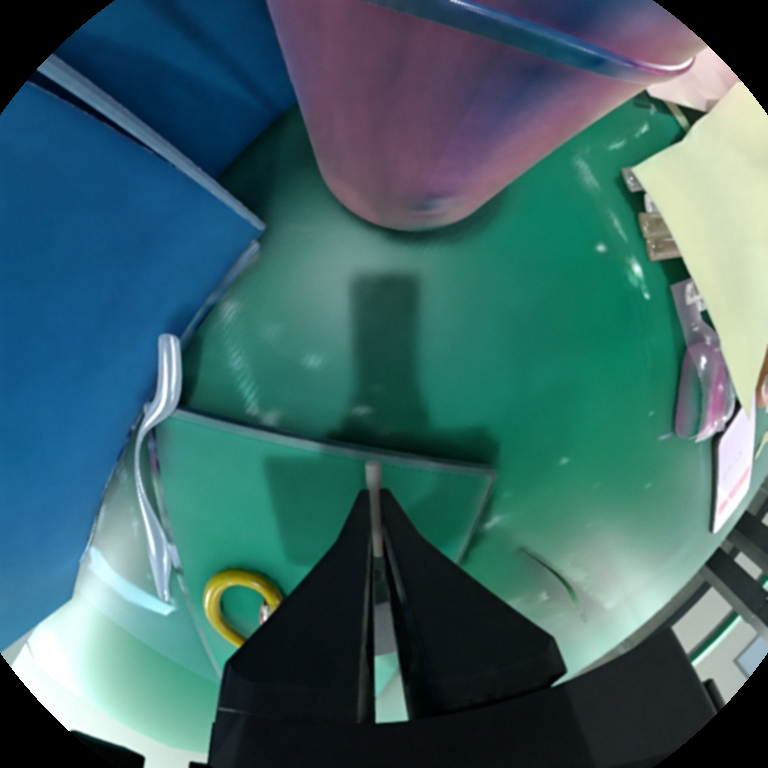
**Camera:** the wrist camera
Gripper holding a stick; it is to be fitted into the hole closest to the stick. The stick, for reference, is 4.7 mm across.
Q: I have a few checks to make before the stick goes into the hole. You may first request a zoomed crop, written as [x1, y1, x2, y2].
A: [300, 470, 450, 620]
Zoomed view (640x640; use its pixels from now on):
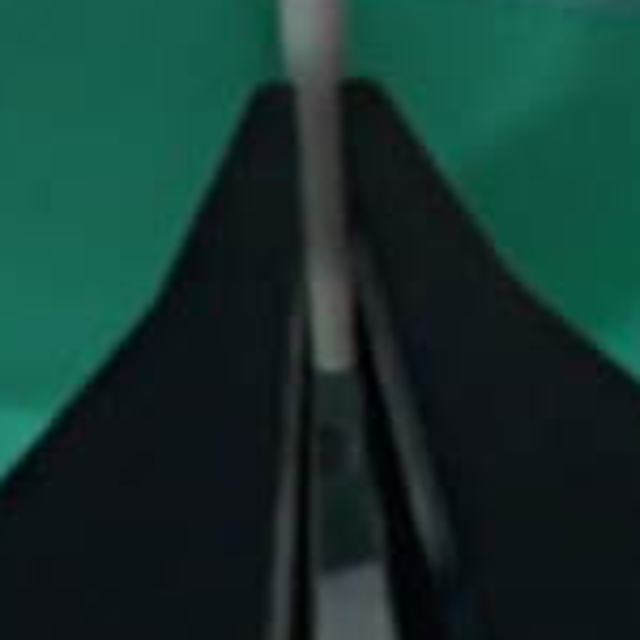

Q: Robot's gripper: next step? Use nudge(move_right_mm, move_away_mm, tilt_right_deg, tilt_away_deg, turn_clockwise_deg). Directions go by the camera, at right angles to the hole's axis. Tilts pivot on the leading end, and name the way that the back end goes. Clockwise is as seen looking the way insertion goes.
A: nudge(-2.1, -2.5, 1, -4, 0)

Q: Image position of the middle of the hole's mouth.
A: (311, 451)

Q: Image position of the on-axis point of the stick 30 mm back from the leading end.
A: (315, 59)

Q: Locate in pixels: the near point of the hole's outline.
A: (312, 482)

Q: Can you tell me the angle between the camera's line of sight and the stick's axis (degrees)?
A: 49°

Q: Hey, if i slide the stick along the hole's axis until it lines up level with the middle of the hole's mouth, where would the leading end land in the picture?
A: (334, 430)
